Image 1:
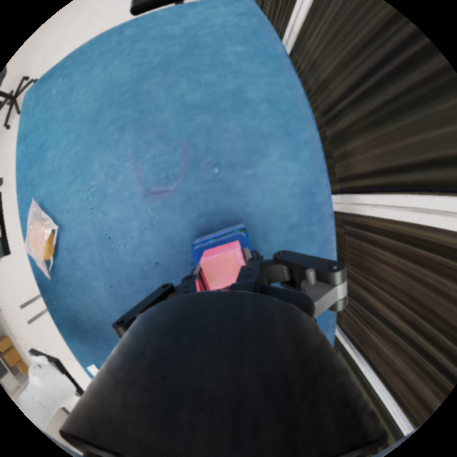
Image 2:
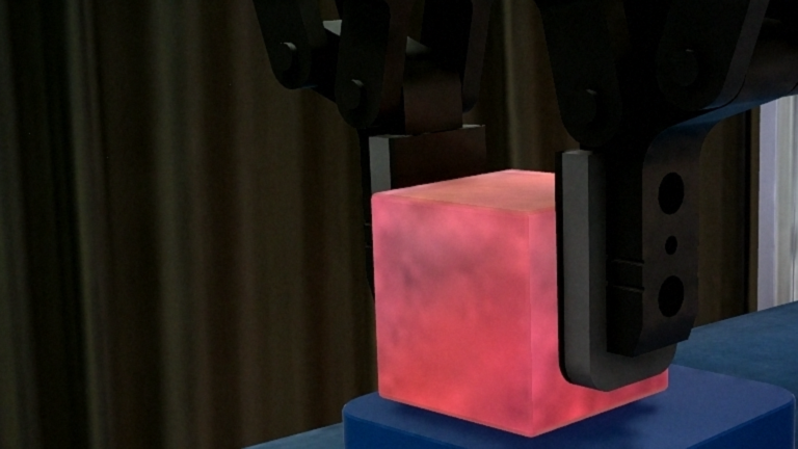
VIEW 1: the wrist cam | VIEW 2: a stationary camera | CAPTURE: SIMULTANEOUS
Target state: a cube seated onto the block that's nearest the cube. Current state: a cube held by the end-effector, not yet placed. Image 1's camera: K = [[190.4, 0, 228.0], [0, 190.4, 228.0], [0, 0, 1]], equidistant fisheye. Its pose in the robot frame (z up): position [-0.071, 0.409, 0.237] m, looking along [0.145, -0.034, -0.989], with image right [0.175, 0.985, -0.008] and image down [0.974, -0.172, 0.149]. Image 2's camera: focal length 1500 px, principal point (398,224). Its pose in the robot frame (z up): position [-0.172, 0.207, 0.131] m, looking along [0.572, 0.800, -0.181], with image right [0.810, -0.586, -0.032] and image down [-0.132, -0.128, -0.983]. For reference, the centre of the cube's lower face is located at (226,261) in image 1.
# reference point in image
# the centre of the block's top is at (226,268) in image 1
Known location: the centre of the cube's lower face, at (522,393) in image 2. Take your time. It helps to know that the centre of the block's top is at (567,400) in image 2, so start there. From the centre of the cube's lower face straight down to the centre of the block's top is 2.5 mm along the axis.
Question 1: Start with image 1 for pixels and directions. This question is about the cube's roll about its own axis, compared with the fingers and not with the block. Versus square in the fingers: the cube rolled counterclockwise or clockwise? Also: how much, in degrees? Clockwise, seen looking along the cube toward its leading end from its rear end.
0°

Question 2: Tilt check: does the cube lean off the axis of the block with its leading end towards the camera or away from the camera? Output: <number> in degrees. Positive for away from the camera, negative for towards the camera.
0

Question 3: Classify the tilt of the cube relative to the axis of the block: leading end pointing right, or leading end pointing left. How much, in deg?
left, 1°

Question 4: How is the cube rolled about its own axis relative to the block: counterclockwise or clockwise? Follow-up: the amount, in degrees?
clockwise, 2°

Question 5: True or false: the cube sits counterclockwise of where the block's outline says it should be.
False.

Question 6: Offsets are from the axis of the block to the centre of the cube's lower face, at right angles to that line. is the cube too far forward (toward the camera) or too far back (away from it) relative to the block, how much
too far forward, 9 mm

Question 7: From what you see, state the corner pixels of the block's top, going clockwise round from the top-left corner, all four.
(188,251), (245,231), (262,284), (209,301)

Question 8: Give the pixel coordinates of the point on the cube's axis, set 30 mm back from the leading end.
(226,272)

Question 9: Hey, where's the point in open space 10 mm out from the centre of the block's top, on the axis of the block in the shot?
(226,272)

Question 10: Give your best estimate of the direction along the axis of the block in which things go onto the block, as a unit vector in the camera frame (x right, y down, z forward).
[0.01, -0.15, 0.99]

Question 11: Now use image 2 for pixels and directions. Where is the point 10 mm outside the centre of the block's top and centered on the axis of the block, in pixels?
(567,344)

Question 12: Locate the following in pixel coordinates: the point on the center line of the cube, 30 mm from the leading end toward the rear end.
(519,220)

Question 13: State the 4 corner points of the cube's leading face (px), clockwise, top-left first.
(376,397), (515,356), (670,390), (531,439)

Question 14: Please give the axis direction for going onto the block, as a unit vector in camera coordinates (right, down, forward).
[0.03, 0.98, 0.18]

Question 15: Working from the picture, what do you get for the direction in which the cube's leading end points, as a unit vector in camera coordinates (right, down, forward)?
[0.04, 0.98, 0.17]

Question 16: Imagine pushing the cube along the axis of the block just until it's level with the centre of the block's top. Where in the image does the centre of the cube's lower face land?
(523,407)

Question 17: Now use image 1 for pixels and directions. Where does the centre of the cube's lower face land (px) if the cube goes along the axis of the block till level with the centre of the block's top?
(226,260)
